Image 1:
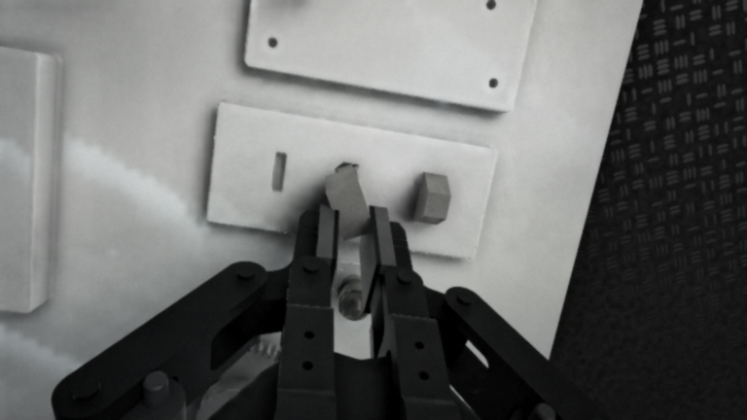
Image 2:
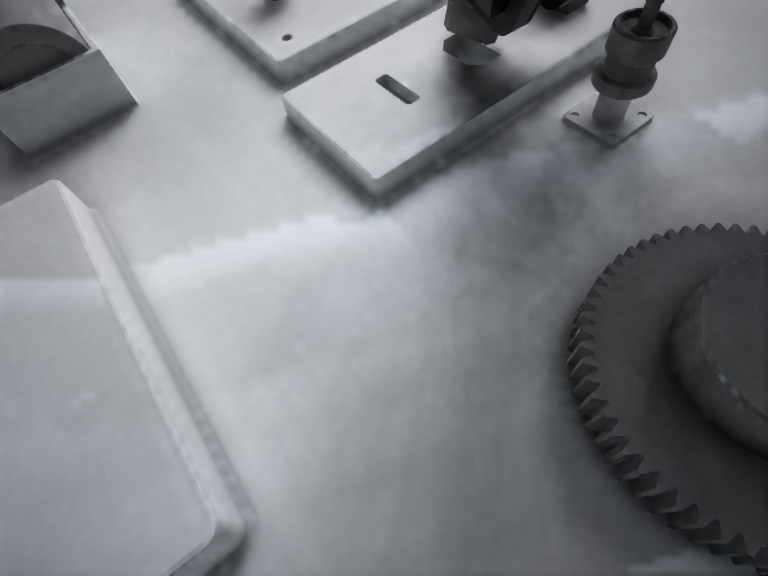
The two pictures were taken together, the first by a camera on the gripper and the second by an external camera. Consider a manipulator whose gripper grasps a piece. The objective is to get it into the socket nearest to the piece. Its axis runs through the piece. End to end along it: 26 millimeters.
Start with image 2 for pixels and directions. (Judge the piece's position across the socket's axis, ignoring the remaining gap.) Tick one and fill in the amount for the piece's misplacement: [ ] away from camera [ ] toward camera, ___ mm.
Away from camera, 2 mm

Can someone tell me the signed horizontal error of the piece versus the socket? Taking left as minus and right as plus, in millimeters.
+1 mm

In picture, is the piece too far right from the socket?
Yes

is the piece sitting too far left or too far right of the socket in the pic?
too far right

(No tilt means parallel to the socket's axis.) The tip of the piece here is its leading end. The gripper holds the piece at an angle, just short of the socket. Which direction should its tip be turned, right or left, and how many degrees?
Right, 11 degrees

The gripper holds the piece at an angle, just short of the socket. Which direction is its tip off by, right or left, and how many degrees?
Left, 11 degrees

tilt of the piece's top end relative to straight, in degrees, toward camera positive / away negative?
+7°
